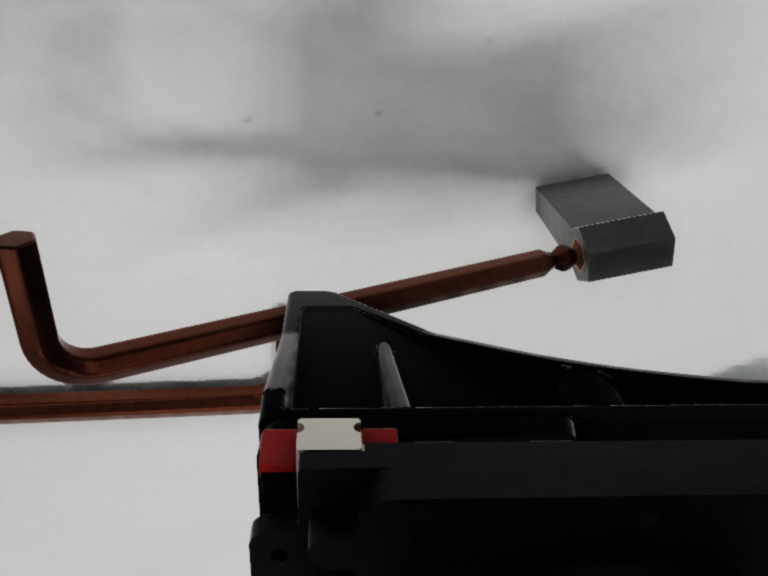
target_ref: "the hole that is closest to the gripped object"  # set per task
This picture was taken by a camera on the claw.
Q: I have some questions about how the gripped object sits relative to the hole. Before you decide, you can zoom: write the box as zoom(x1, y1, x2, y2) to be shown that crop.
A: zoom(500, 170, 620, 290)
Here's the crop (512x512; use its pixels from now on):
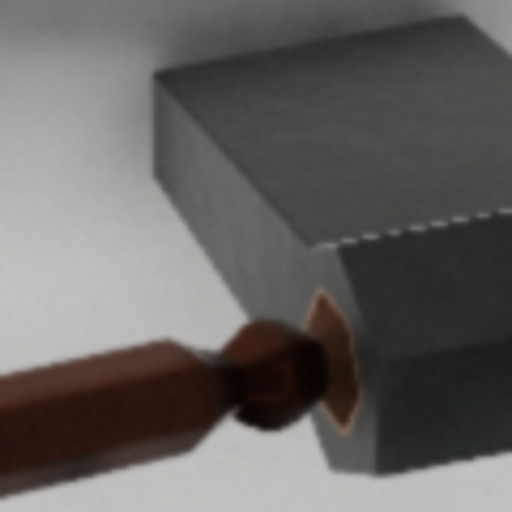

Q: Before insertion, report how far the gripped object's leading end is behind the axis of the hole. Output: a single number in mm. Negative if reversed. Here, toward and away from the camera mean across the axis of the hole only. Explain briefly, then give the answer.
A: Leading end at (311, 365), hole at (332, 361)
Gap along the axis ≈ 1.6 mm
Pushed straight in, it lands at (331, 361)
Its miss has a component of 0.8 px away from the viewer
Scale that way ≈ 4.34 px/mm
Offset = 0.8 / 4.34 = 0.2 mm
Answer: +0.2

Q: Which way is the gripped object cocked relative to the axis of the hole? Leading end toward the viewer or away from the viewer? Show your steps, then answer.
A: If it were straight, the gripped object would be seen about 72° from end-on
It's seen about 50° from end-on
Its back end leans 72 - 50 = 22° toward the viewer, so its leading end points away from the viewer
Answer: Away

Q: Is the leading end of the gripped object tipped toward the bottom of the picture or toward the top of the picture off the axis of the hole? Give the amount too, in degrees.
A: Up, 1°

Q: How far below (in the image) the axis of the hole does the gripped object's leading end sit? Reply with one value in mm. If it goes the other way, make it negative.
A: 0.0
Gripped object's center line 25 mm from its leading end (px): (44, 425)
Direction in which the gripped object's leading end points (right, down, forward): [0.89, -0.19, 0.42]
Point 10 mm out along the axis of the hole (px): (205, 386)
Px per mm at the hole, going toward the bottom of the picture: 13.1
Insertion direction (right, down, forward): [0.98, -0.19, 0.05]
